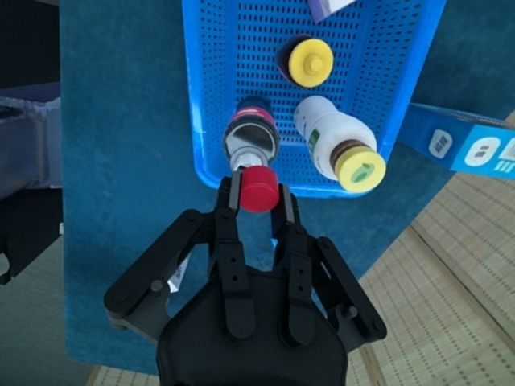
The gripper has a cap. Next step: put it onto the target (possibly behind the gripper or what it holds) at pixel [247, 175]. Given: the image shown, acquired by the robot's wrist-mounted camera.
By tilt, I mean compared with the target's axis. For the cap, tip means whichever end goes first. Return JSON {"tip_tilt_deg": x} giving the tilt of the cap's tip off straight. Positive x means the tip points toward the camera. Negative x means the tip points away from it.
{"tip_tilt_deg": 14.4}
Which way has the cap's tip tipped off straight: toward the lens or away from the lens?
Toward the lens, by 14.4°.
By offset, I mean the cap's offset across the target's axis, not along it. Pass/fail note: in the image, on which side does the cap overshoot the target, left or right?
Right
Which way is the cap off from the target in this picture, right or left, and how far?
Right, 8 mm
